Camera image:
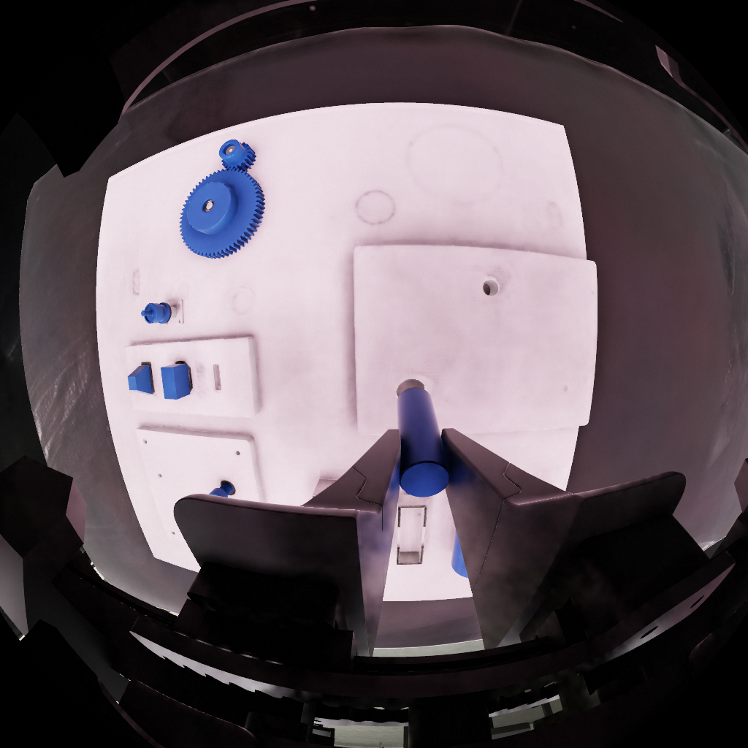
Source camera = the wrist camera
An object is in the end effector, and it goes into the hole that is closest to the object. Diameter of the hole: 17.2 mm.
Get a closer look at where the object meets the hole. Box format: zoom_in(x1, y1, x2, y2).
zoom_in(300, 300, 480, 480)
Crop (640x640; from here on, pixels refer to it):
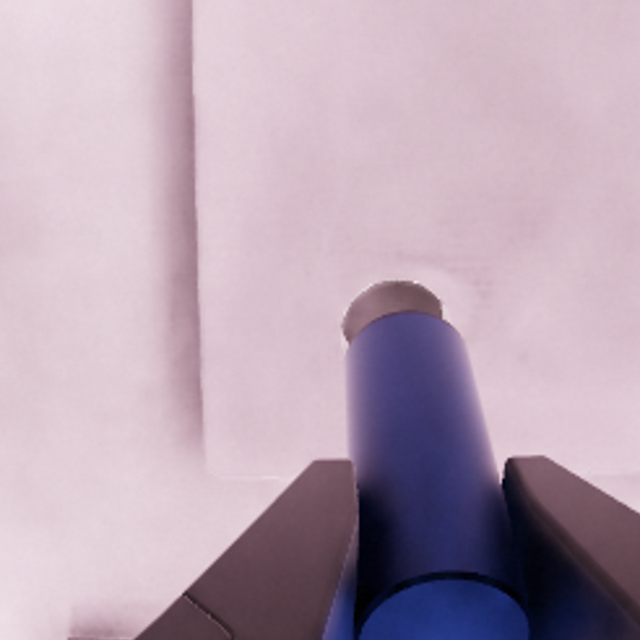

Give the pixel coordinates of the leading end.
(406, 365)

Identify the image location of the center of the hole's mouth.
(396, 334)

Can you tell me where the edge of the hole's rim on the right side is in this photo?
(451, 335)

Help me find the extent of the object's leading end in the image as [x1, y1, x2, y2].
[343, 308, 469, 419]

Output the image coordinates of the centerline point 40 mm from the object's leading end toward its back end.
(435, 570)

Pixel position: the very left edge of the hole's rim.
(340, 334)

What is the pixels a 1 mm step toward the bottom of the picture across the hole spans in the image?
6.3

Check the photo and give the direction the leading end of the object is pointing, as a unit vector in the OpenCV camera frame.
[0.05, -0.40, 0.91]

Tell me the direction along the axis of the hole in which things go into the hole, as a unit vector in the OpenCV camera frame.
[0.05, -0.17, 0.98]

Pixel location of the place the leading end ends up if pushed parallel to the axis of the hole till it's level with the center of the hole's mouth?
(391, 311)

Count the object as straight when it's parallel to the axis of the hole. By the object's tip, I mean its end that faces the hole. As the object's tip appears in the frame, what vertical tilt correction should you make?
Tip tilted down

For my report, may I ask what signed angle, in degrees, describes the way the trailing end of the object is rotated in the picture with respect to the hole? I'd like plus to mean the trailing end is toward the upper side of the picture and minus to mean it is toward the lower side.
-13.8°

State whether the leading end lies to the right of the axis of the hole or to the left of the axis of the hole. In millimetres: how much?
Left, 1 mm

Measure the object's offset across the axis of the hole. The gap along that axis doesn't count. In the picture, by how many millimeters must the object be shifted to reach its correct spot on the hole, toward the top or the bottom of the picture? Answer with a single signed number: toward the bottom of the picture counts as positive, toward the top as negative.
+4 mm

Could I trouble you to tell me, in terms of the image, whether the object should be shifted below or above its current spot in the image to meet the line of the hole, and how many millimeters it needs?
Below, 4 mm
